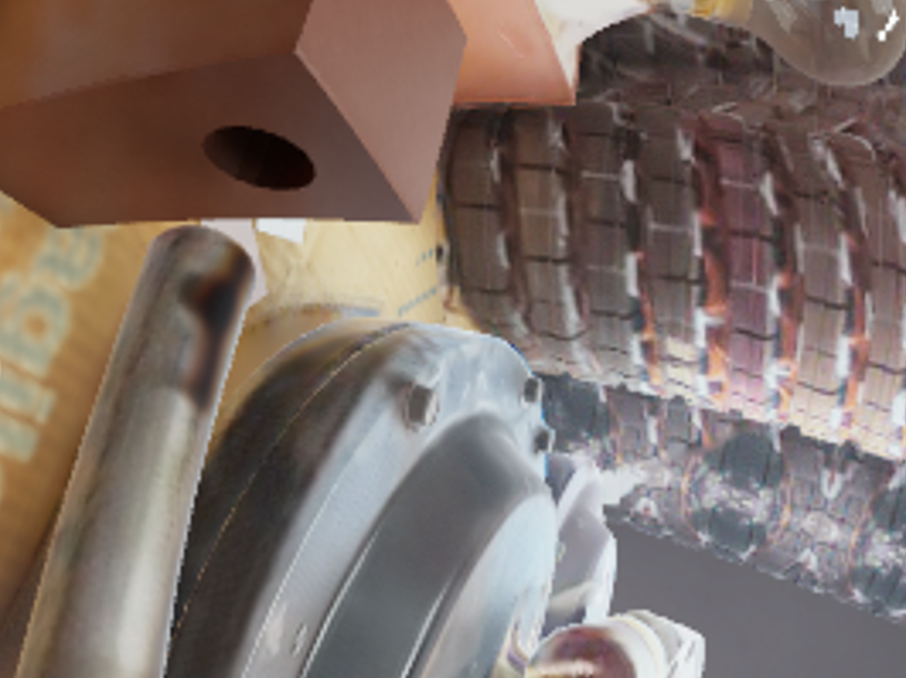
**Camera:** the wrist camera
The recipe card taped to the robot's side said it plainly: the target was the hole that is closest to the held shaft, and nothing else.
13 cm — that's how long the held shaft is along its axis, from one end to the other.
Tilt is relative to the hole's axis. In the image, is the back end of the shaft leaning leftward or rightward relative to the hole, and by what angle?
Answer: Rightward, 4°

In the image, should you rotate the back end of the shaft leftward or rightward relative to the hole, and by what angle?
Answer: Leftward, 4°

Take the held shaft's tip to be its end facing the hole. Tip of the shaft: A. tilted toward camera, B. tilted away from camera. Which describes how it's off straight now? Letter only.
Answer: B

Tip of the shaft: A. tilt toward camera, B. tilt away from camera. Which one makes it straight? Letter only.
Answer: A

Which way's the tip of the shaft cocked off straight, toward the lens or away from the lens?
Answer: Away

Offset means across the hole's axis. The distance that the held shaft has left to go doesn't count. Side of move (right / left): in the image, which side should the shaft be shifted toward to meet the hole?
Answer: Right

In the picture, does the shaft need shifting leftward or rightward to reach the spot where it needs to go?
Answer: It needs shifting rightward.

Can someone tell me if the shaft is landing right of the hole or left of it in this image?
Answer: It's landing left of it.
